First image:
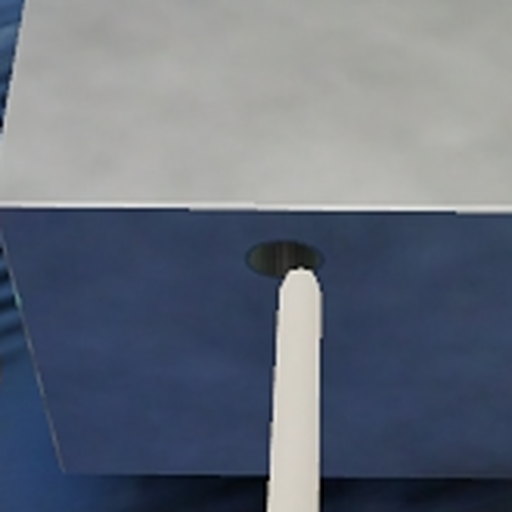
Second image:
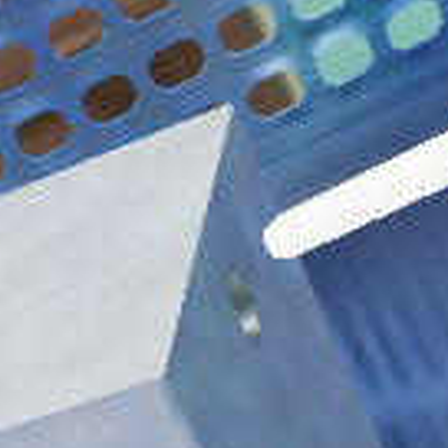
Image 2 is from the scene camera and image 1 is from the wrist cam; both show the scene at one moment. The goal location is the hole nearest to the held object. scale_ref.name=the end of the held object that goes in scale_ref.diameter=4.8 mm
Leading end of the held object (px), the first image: [300, 277]
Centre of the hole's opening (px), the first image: [284, 259]
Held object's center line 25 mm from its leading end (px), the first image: [293, 490]
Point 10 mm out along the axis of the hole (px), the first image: [282, 340]
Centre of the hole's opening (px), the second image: [244, 307]
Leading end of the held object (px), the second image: [270, 244]
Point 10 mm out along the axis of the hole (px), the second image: [329, 278]
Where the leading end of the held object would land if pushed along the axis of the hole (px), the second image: [227, 259]
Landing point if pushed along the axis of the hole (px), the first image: [301, 237]
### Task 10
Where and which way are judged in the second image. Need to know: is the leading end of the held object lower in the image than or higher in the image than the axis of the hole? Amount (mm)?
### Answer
Higher, 5.6 mm
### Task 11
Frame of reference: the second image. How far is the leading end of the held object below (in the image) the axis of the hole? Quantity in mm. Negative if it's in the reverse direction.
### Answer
-5.6
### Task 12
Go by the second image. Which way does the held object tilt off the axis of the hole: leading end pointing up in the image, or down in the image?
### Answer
Down
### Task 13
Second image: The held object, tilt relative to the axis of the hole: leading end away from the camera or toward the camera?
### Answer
Away
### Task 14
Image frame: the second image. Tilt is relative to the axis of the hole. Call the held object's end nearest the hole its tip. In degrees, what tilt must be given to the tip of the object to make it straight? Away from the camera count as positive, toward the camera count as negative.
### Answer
-3°
